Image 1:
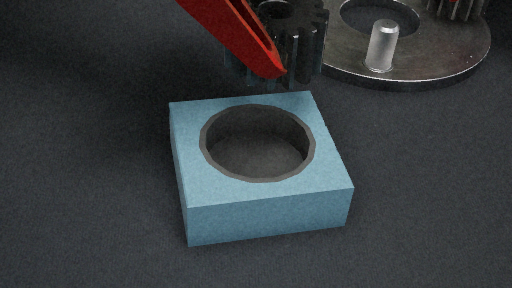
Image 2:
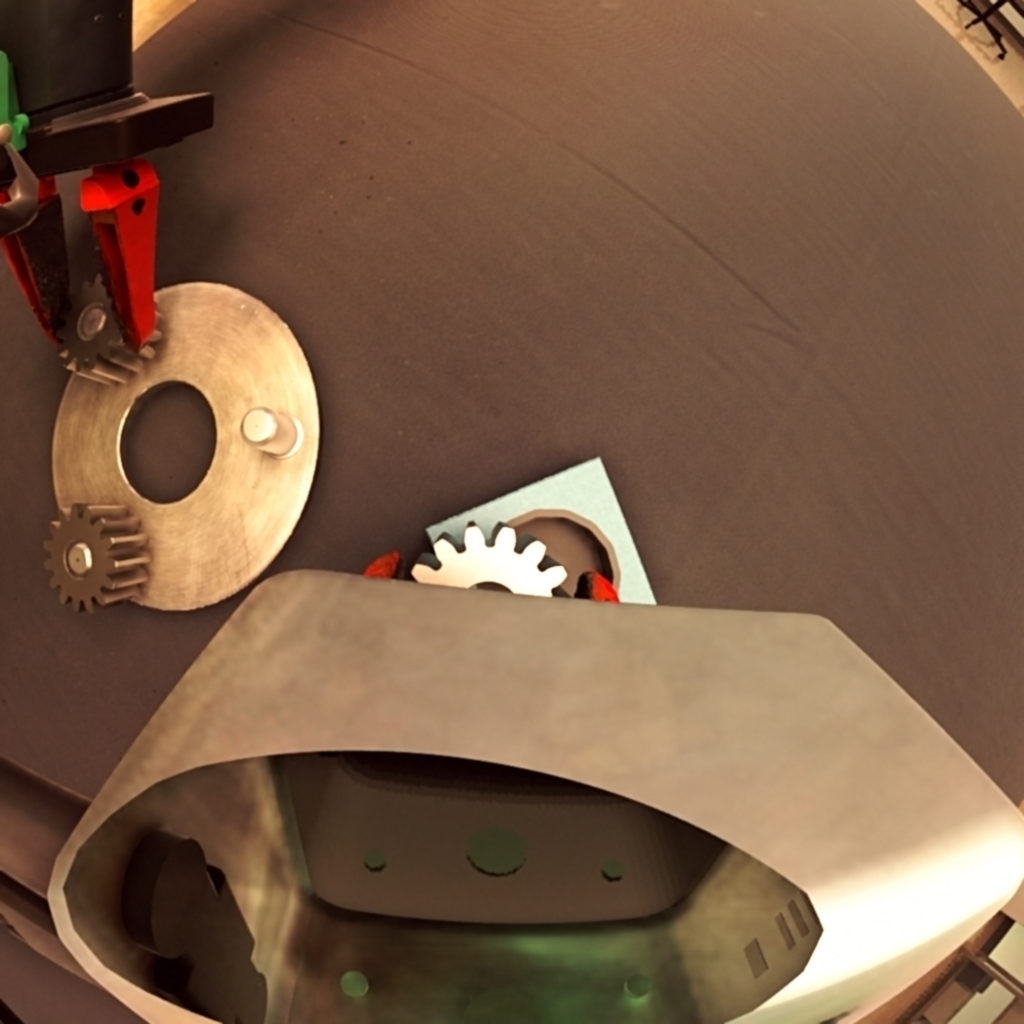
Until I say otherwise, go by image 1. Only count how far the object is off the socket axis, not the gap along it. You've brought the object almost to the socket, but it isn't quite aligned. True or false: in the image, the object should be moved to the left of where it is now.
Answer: True
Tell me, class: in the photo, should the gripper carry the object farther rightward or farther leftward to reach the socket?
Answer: It should carry it farther leftward.
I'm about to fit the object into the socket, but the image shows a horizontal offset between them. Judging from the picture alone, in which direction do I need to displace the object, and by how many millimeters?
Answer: Left, 3.4 mm.
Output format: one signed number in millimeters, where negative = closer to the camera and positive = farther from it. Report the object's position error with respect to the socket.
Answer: 23.0
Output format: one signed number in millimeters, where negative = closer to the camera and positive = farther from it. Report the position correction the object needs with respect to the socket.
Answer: -23.0
